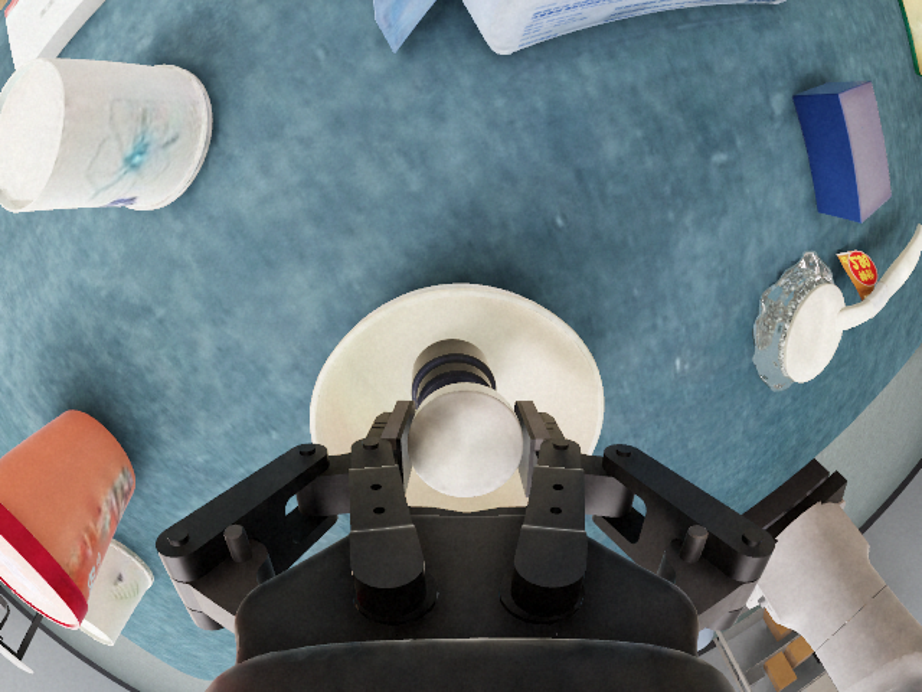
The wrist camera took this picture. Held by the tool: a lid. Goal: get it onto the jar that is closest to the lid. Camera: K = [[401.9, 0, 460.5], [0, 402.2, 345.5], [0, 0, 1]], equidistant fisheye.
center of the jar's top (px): [456, 407]
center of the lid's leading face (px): [465, 434]
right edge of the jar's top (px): [495, 400]
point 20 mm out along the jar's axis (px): [461, 434]
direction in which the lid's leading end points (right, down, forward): [0.00, -0.14, 0.99]
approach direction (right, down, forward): [-0.10, -0.40, 0.91]
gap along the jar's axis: 28 mm
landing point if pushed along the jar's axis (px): [458, 395]
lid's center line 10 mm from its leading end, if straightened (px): [468, 451]

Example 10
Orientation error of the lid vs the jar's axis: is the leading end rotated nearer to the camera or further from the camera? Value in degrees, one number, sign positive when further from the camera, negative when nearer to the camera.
16

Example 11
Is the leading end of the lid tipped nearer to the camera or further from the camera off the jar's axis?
further

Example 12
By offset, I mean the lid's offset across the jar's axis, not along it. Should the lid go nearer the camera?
No

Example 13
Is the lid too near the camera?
Yes

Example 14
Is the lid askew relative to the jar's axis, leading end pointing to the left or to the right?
right

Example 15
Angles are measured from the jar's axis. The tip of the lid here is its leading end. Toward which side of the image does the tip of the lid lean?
Right
